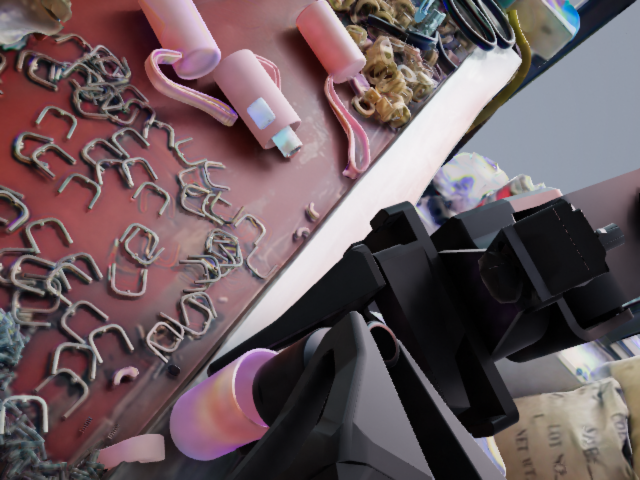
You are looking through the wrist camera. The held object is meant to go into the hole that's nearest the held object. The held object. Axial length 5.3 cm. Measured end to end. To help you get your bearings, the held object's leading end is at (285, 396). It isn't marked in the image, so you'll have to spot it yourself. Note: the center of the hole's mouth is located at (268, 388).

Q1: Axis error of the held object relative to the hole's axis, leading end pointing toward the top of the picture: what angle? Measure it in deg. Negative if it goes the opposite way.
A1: -1
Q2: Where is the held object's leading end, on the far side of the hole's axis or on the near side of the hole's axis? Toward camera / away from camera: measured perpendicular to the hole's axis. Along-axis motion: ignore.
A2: near side
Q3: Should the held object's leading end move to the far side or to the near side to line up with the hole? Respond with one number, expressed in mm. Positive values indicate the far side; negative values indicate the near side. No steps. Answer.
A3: +3.4
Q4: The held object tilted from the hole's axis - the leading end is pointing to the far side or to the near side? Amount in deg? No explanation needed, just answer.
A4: near side, 2°
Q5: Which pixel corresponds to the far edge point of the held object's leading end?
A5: (311, 381)
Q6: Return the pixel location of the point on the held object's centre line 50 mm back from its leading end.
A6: (376, 346)
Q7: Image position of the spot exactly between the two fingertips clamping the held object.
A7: (363, 336)
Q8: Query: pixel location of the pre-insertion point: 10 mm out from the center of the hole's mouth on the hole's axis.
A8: (282, 380)
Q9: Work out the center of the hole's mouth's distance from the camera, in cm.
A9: 22.1 cm
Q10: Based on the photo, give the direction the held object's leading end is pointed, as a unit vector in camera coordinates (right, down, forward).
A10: [-0.58, 0.47, 0.67]
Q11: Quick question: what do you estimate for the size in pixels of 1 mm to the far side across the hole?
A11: 2.3
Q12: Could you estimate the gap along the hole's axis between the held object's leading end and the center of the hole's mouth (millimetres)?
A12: 12.3 mm
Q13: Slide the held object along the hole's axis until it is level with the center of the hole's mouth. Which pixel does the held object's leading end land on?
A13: (267, 404)
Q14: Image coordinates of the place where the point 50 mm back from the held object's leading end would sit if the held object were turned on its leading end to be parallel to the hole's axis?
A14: (374, 351)
